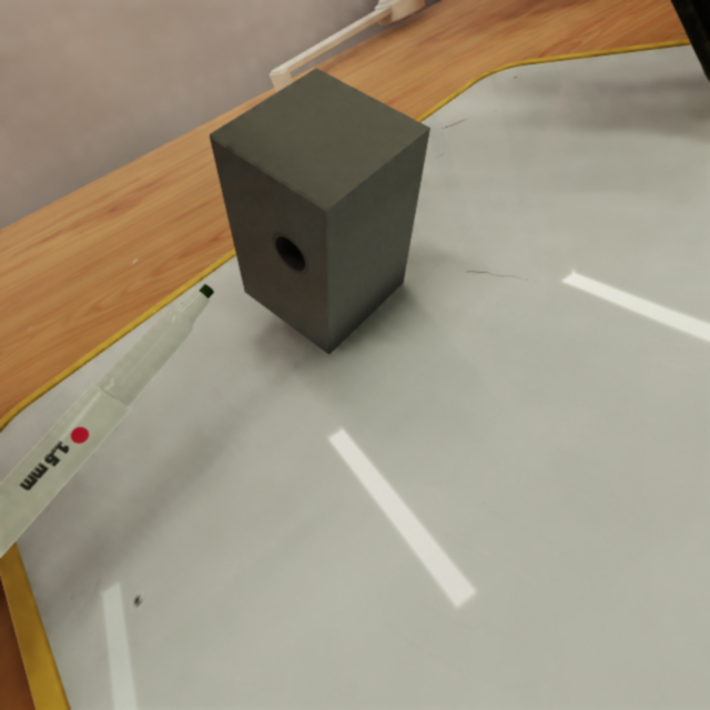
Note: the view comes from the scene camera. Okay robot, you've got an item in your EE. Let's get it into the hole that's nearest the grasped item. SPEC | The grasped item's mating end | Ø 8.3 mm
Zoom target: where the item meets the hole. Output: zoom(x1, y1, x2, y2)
zoom(100, 70, 390, 360)
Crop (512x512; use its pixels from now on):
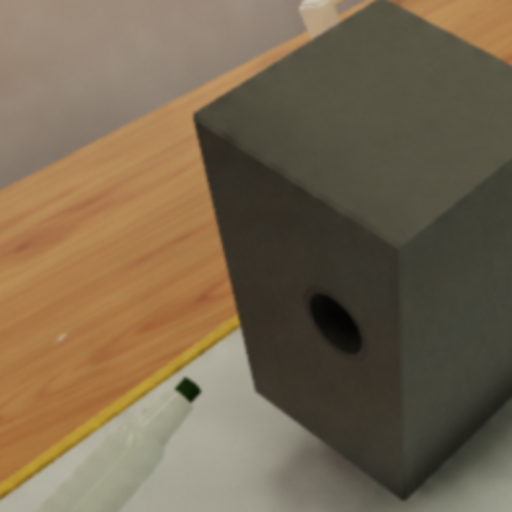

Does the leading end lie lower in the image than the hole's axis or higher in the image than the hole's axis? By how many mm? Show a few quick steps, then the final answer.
Leading end at (192,384), hole at (335,324)
Gap along the axis ≈ 24.0 mm
Pushed straight in, it lands at (316,287)
Its miss has a component of 40.2 px toward the top of the picture
Scale that way ≈ 6.95 px/mm
Offset = 40.2 / 6.95 = 5.8 mm
Answer: higher, 5.8 mm

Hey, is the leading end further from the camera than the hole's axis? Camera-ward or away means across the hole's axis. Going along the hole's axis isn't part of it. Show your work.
Leading end at (192,384), hole at (335,324)
Gap along the axis ≈ 24.0 mm
Pushed straight in, it lands at (316,287)
Its miss has a component of 8.0 px nearer to the camera
Scale that way ≈ 3.09 px/mm
Offset = 8.0 / 3.09 = 2.6 mm
Answer: no

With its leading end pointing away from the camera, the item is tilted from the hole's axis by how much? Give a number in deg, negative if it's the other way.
-5

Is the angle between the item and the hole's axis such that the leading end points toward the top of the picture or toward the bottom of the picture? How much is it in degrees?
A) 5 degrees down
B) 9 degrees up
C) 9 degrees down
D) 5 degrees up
B

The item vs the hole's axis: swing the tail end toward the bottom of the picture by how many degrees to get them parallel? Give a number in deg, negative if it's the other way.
-9
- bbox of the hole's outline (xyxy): [309, 293, 362, 354]
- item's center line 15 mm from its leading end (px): (117,468)
